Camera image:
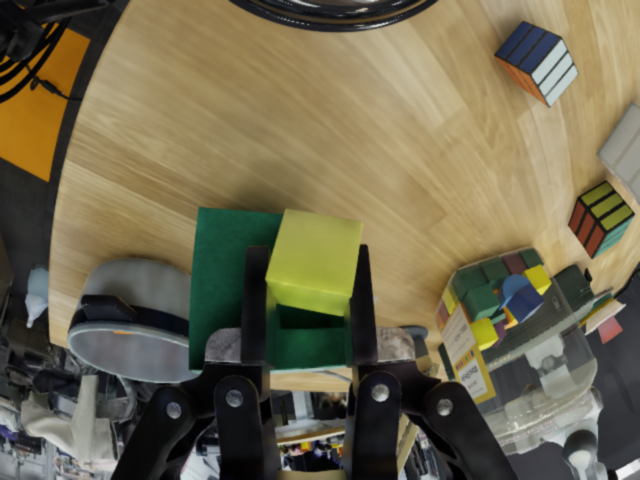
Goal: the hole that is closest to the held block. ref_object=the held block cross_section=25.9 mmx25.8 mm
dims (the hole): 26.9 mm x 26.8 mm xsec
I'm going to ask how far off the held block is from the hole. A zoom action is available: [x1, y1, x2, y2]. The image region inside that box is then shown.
[220, 200, 400, 380]
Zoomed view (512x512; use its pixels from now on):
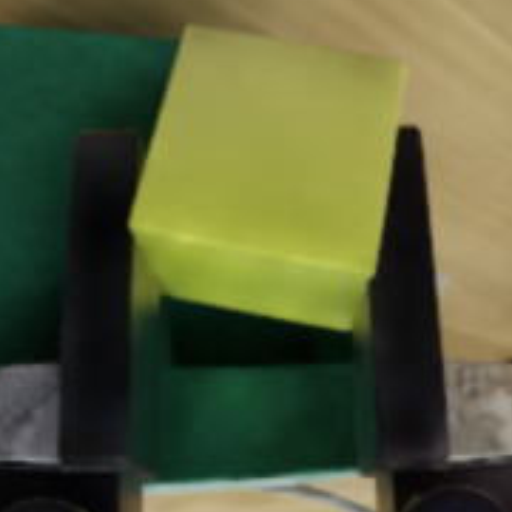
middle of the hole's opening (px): [259, 273]
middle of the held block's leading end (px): [272, 224]
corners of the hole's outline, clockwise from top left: [162, 182], [336, 189], [358, 362], [171, 368]
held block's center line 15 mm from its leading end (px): [273, 180]
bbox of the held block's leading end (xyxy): [157, 123, 380, 332]
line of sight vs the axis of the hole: 25 degrees
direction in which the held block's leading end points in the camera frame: [-0.02, 0.46, 0.89]
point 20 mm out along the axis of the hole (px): [309, 224]
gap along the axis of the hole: 0.8 cm
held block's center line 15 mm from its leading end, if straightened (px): [311, 180]
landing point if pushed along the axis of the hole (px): [256, 242]
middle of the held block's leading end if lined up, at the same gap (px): [276, 256]

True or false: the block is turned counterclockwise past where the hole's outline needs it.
False

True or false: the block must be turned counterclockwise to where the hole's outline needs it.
True

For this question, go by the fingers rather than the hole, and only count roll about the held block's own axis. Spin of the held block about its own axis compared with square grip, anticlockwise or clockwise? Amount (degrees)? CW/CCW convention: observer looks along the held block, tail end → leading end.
clockwise, 12 degrees

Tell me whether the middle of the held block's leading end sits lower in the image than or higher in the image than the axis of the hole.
higher

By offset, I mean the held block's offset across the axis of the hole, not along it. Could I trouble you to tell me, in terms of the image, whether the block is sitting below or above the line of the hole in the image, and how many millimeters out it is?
Above, 5 mm

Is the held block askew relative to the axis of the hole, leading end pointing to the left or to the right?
right

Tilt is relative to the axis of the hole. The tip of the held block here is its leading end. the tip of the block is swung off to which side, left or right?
right
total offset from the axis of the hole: 0.5 cm
